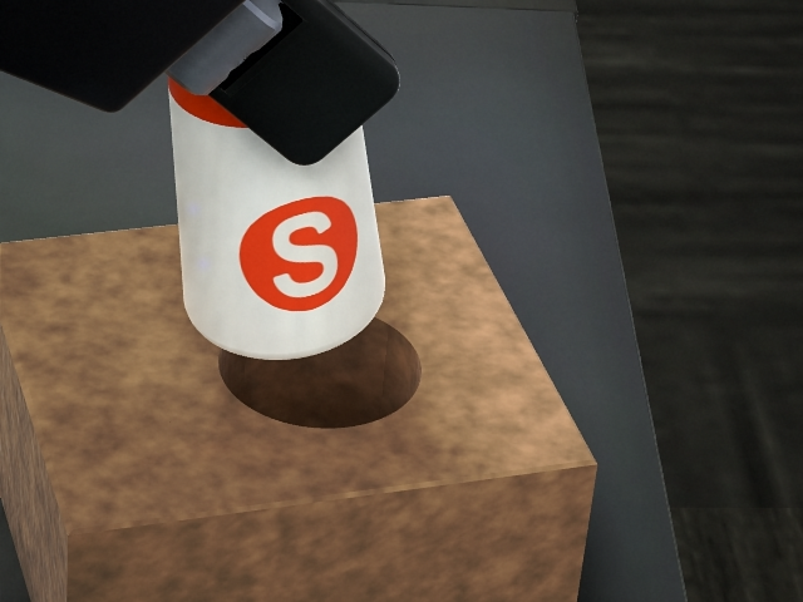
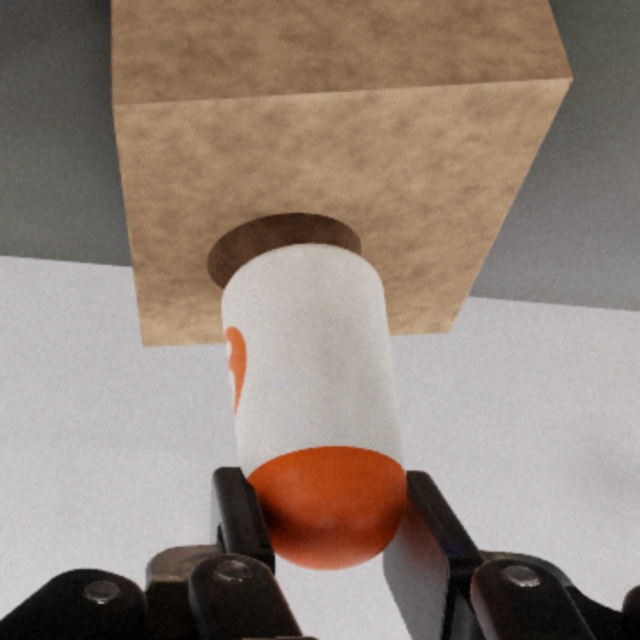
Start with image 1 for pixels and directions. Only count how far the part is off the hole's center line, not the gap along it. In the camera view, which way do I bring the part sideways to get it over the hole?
To the right

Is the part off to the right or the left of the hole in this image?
The left

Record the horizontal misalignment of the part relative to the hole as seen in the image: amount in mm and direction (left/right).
6.5 mm left

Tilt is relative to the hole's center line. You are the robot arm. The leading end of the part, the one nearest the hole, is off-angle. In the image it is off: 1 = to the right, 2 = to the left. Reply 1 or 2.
1

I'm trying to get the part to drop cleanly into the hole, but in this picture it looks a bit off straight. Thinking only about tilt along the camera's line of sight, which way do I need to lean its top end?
Away from the camera
